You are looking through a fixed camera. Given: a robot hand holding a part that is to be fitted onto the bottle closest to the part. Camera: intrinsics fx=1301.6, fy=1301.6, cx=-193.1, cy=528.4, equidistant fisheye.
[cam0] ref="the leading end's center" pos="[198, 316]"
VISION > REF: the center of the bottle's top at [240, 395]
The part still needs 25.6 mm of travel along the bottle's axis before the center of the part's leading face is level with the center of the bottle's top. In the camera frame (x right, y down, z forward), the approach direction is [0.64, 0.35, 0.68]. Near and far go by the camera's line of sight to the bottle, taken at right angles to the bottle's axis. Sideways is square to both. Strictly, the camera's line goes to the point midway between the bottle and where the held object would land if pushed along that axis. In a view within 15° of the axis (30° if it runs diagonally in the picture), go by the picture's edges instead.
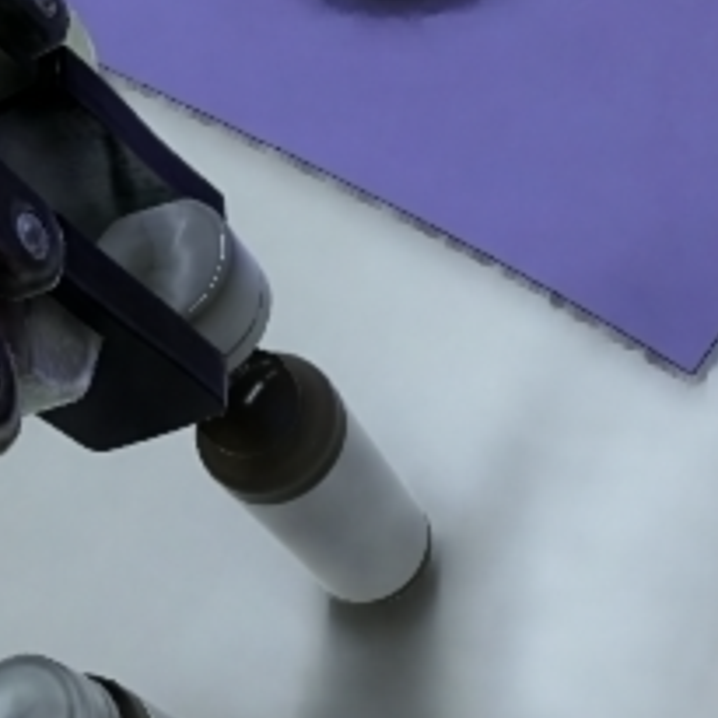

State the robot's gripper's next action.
Shift the part 3 mm to the left and 4 mm away from the viewer. Then push it straight on.
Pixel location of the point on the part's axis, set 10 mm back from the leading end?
[165, 278]
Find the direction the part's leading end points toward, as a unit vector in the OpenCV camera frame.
[0.63, 0.35, 0.69]
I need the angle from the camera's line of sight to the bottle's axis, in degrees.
35
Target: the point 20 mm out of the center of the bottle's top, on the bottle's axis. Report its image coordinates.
[184, 332]
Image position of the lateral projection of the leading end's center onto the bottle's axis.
[166, 313]
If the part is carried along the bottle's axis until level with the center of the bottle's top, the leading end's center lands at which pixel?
[270, 399]
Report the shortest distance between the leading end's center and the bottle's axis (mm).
5
